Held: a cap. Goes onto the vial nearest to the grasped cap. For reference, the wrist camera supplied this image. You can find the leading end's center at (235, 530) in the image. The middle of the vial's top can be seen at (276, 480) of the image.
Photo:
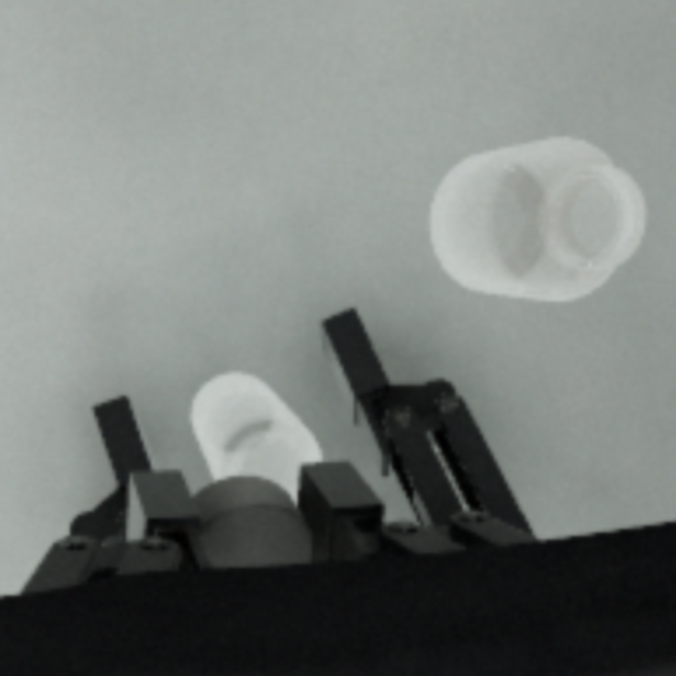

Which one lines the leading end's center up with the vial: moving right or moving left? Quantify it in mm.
9.9 mm right

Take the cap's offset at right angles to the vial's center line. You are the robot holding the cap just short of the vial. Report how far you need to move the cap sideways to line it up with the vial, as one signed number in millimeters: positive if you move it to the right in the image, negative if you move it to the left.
+9.9 mm

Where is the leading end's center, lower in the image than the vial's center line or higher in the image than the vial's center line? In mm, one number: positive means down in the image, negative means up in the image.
+2.4

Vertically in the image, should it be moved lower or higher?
Higher

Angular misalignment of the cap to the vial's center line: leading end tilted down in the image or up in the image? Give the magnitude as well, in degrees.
13° up

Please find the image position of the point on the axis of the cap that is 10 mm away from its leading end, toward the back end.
(247, 558)

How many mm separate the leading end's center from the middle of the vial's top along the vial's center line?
Can't tell exactly when looking along the axis: about 11 to 37 mm. A look from the side would settle it.

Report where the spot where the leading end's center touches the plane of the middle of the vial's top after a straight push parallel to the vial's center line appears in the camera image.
(221, 495)

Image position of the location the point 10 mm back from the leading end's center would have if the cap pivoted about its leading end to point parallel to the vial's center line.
(241, 545)

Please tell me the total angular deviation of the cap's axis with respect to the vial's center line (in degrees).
14
